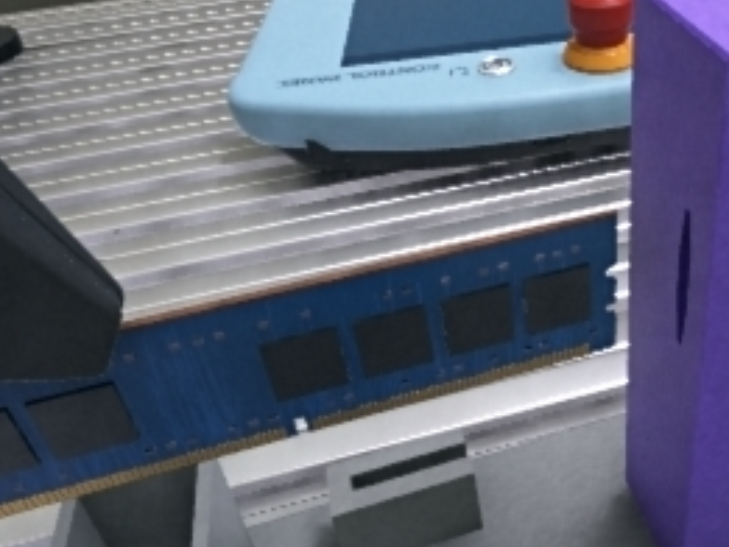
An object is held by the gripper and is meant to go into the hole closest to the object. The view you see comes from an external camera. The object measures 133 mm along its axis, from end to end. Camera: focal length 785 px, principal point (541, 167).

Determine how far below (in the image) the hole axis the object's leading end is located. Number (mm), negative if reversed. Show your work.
Leading end at (615, 281), hole at (683, 280)
Gap along the axis ≈ 12.9 mm
Pushed straight in, it lands at (684, 263)
Its miss has a component of 15.5 px toward the top of the picture
Scale that way ≈ 5.83 px/mm
Offset = 15.5 / 5.83 = 2.7 mm
Final answer: -2.7

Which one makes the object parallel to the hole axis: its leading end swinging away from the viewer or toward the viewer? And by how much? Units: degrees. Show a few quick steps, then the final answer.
If it were straight, the object would be seen about 73° from end-on
It's seen about 73° from end-on
Its tail end leans 73 - 73 = 0°
Final answer: 0°

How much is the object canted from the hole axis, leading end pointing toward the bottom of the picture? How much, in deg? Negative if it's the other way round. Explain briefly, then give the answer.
Leading end at (615, 281)
50 mm back along its center line: (313, 359)
If it were straight, that would be at (314, 361)
The difference has a component of 2.1 px toward the top of the picture
At about 6.58 px/mm, that's 2.1 / 6.58 = 0.3 mm
Its tail end leans asin(0.3 / 50) = 0° that way
Final answer: 0

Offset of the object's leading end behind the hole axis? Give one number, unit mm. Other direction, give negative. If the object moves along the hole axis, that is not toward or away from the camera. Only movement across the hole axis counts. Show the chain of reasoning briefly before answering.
Leading end at (615, 281), hole at (683, 280)
Gap along the axis ≈ 12.9 mm
Pushed straight in, it lands at (684, 263)
Its miss has a component of 6.2 px toward the viewer
Scale that way ≈ 2.13 px/mm
Offset = 6.2 / 2.13 = 2.9 mm
Final answer: -2.9
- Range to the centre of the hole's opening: 14.1 cm
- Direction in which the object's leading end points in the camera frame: [0.95, -0.20, 0.23]
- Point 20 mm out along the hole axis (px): (576, 308)
